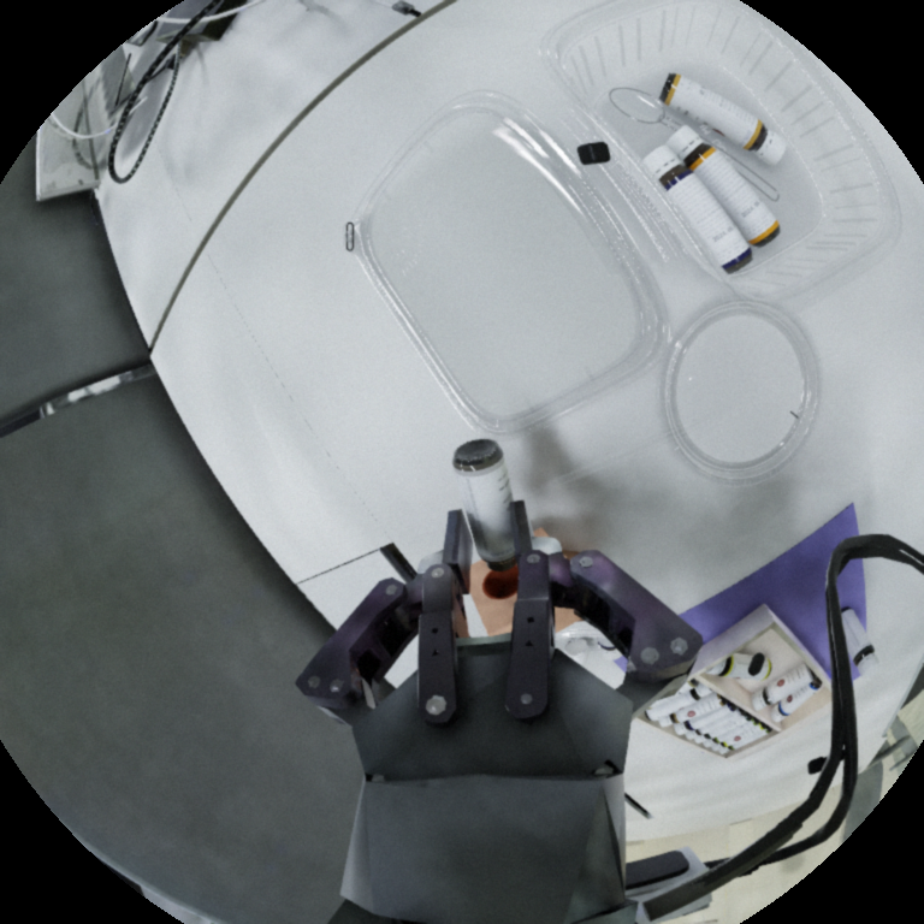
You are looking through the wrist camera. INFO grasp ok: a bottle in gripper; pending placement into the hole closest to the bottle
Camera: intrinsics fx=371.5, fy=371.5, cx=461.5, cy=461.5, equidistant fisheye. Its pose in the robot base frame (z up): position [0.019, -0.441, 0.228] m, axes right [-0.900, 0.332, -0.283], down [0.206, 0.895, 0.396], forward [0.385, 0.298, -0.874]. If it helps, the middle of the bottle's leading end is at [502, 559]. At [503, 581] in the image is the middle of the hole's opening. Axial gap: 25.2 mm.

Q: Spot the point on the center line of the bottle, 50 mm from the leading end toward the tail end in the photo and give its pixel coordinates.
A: [484, 485]
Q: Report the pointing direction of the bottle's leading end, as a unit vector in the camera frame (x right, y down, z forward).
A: [0.23, 0.85, 0.48]
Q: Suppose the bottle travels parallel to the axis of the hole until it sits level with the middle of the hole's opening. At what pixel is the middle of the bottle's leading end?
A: [515, 586]
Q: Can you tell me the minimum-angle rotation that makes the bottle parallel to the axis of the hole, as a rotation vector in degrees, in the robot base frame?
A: [-3, 2, 9]
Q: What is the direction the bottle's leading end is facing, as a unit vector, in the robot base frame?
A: [0.15, 0.98, -0.14]
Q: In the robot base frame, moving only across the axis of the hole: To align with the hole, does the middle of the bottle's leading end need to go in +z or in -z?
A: -z
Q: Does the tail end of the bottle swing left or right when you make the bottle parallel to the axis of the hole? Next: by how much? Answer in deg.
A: Left, 9.2°
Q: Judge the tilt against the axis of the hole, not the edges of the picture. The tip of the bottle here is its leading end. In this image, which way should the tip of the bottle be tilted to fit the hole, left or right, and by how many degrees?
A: Right, 9.2 degrees
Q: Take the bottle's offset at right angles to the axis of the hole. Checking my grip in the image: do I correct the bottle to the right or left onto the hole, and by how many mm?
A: Left, 4.9 mm
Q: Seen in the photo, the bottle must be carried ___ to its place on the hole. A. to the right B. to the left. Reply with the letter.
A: B
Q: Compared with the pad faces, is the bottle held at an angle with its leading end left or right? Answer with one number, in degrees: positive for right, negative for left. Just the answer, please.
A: -0.5
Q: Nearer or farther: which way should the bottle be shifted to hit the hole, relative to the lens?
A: Farther
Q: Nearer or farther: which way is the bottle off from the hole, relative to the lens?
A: Nearer
